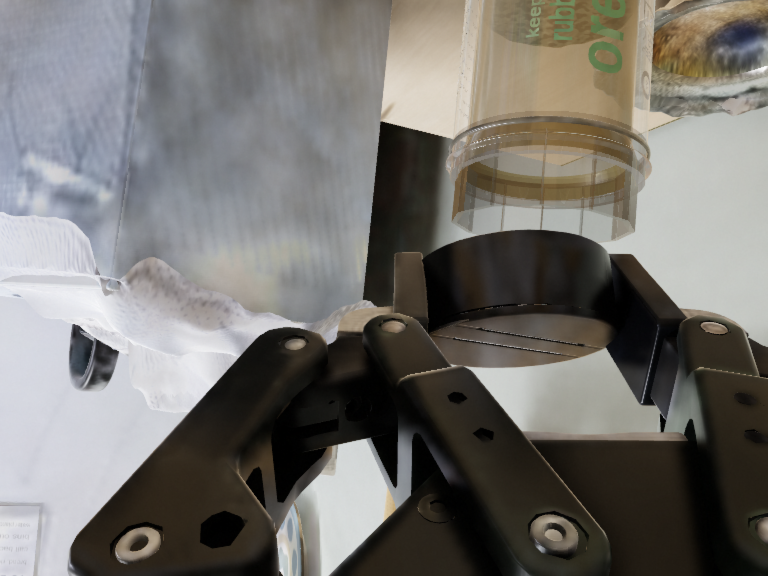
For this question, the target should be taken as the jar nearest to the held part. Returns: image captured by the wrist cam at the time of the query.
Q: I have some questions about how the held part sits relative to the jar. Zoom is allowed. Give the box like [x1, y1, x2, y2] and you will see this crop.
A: [290, 140, 680, 530]
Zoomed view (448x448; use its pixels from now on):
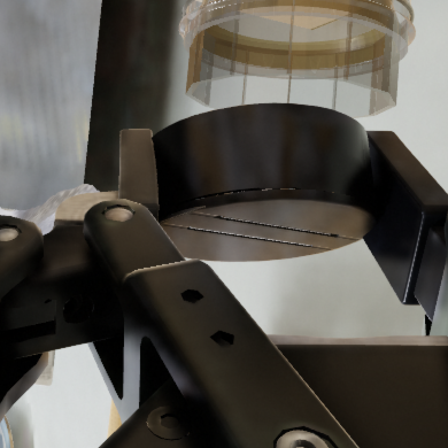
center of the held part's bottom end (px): (251, 151)
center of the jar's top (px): (287, 100)
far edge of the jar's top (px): (283, 121)
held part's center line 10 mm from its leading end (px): (255, 192)
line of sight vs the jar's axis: 77°
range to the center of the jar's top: 16.1 cm
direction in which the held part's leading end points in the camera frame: [-0.01, -0.93, 0.36]
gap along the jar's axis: 10.1 mm
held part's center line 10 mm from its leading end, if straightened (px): (247, 194)
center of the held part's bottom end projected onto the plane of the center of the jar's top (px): (255, 107)
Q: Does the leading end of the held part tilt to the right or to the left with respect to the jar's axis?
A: left
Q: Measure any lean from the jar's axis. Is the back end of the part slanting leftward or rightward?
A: It slants rightward.
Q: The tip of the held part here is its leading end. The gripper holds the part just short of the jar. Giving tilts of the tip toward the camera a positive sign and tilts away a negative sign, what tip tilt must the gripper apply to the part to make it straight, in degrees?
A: +13°
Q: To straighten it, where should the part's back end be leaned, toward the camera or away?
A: It should be leaned away from the camera.
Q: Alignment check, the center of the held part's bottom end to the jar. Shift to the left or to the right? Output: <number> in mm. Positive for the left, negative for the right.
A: -6.8
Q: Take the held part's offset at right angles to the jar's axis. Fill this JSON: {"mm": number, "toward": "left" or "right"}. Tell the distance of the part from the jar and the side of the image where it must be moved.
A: {"mm": 6.8, "toward": "right"}
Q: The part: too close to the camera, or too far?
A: Too far
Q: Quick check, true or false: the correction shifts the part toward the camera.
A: True
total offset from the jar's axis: 11.3 mm
